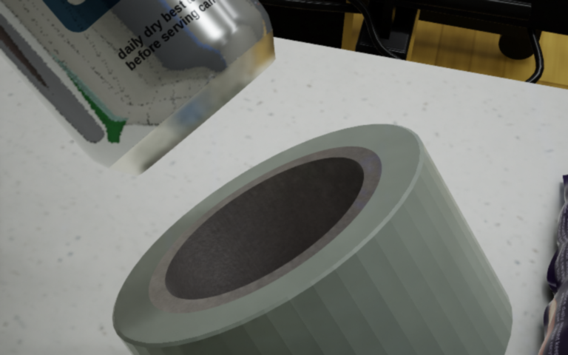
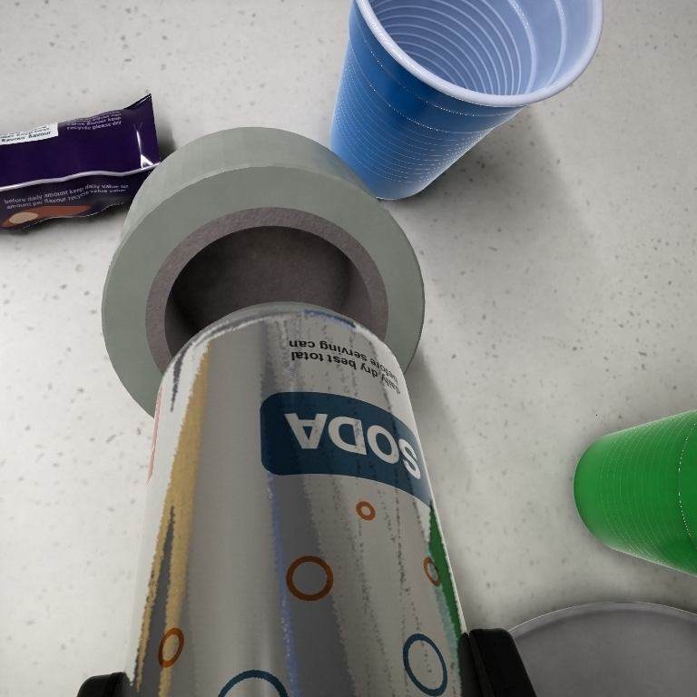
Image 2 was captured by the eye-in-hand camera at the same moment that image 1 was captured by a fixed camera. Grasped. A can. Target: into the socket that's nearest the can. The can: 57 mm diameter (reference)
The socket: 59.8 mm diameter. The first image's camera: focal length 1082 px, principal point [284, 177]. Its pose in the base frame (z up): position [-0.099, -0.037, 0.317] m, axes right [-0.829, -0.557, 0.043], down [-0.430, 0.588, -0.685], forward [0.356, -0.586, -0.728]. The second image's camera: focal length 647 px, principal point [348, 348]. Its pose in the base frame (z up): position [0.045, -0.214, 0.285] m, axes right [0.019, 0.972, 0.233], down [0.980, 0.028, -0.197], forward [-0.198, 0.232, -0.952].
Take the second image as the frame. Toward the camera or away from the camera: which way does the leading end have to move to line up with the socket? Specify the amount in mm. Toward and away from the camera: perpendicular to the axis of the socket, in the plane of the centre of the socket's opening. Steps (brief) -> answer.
The second image: leading end at [282, 371], socket at [271, 325]
The first image: leading end at [206, 118], socket at [262, 224]
Let g be the gap along the axis, d the offset away from the second image's camera, and s the offset to the right in the second image
s ≈ 0.4 mm
In the second image it looks 11.6 mm out along the axis: 0.45 g + 0.89 d = 11.6
In the first image it looks 29.8 mm out along the axis: 0.93 g + 0.23 d - 0.28 s = 29.8
Solving: g = 33.1 mm, d = -3.7 mm
So: away, 3.7 mm
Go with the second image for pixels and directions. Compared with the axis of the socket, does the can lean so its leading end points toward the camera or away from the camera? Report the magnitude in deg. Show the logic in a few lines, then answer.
Leading end at [282, 371]
50 mm back along its center line: [294, 562]
If it were straight, that would be at [311, 513]
The difference has a component of 50.9 px away from the camera
At about 3.97 px/mm, that's 50.9 / 3.97 = 12.8 mm
Its back end leans asin(12.8 / 50) = 15° that way, so its leading end points toward the camera
So: toward, 15 deg
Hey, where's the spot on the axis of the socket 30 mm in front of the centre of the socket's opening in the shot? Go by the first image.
[202, 131]
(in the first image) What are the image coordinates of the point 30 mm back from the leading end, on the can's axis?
[127, 25]
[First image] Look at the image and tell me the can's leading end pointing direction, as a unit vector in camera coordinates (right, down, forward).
[0.64, 0.76, 0.10]
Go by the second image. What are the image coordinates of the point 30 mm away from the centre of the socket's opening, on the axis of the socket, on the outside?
[281, 378]
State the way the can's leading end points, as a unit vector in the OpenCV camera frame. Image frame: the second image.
[-0.12, -0.69, 0.71]
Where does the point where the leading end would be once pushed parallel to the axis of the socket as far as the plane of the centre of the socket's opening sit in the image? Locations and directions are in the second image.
[270, 314]
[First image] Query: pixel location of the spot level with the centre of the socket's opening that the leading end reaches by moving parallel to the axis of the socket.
[272, 222]
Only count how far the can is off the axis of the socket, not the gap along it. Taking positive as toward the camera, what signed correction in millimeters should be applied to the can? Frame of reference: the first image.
-2.6 mm
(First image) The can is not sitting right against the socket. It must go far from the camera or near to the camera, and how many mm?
Far from the camera, by 2.6 mm.
